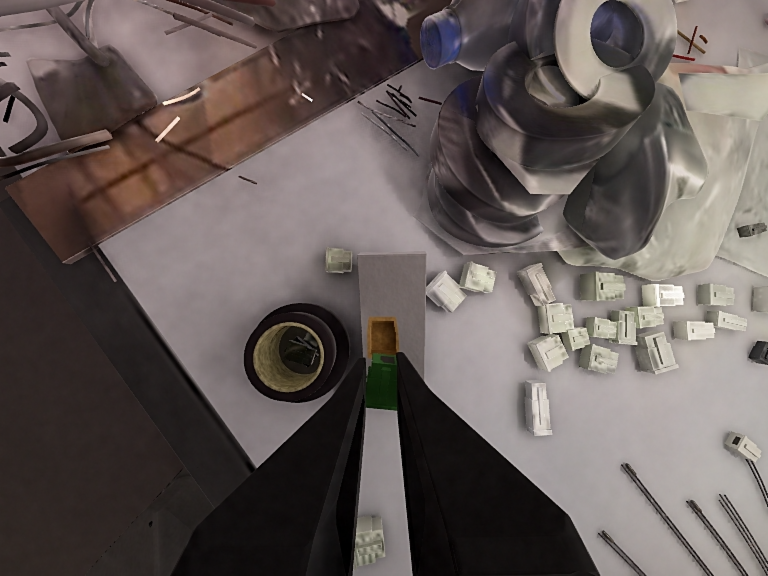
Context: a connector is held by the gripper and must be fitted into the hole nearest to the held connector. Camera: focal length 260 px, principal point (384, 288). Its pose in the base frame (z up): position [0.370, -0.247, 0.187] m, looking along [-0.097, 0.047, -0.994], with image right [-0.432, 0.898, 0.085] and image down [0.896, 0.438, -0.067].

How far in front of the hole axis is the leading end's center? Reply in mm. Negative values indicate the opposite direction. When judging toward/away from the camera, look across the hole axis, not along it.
1

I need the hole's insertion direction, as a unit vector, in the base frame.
[-0.36, 0.00, -0.93]

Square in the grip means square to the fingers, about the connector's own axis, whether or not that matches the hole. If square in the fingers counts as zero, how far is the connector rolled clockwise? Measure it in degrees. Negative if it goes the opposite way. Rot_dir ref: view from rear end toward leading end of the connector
7.8

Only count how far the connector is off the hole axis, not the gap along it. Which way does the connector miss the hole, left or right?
right

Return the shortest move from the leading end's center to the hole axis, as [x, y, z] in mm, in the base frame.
[1.4, -2.8, -0.5]

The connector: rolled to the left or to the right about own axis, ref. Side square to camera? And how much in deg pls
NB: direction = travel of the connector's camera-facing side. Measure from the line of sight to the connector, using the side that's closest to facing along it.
Right, 8.2°

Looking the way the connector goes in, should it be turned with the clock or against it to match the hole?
Against it

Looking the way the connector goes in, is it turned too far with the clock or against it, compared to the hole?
With it

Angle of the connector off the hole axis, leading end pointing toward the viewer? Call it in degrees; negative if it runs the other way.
0.3

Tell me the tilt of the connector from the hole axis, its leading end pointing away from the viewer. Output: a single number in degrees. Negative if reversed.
-0.3

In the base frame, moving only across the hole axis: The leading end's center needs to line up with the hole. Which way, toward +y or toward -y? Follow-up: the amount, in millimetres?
-y, 3 mm

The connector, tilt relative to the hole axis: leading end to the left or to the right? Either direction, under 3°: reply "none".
Left

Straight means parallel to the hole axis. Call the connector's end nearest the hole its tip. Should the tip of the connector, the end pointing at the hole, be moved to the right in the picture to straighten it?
Yes
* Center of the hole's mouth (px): (382, 338)
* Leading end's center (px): (383, 374)
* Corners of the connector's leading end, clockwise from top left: (370, 351), (402, 355), (395, 395), (365, 392)
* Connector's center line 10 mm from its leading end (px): (383, 389)
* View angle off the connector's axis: 34.8°
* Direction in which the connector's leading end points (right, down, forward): [-0.01, -0.28, 0.96]
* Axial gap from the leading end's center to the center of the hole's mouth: 36 mm
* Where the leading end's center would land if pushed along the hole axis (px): (388, 338)
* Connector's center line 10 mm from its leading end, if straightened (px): (381, 388)
